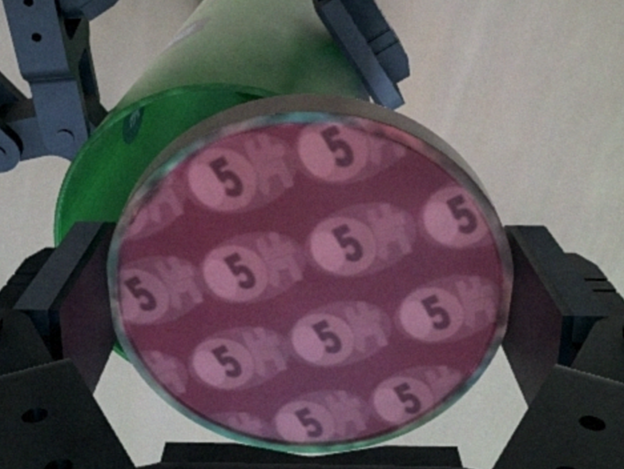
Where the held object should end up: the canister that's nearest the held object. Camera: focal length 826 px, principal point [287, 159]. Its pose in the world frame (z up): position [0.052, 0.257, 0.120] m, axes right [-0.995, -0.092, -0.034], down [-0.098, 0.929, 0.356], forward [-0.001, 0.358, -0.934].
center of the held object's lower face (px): [308, 275]
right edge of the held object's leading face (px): [499, 297]
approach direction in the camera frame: [0.03, -0.36, 0.93]
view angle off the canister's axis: 28°
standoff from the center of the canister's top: 9.2 mm
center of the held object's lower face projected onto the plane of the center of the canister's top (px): [309, 252]
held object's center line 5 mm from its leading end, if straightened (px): [308, 289]
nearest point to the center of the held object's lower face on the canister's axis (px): [217, 274]
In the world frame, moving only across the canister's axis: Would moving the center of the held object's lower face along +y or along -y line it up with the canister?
+y
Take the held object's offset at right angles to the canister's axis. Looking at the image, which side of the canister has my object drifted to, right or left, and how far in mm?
Right, 16.6 mm
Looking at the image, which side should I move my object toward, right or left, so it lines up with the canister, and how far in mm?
Left, 16.6 mm
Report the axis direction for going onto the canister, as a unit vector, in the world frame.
[0.00, 0.00, -1.00]
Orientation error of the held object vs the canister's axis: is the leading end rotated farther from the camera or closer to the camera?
closer
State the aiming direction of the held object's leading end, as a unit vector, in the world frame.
[0.01, -0.08, -1.00]
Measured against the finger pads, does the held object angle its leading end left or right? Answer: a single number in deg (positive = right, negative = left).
0
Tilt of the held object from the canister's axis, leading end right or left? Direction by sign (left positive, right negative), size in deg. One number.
+1
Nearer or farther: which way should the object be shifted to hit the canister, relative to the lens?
Farther
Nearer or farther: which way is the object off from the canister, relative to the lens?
Nearer
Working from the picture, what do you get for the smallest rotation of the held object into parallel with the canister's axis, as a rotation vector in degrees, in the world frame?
[4, 1, 0]
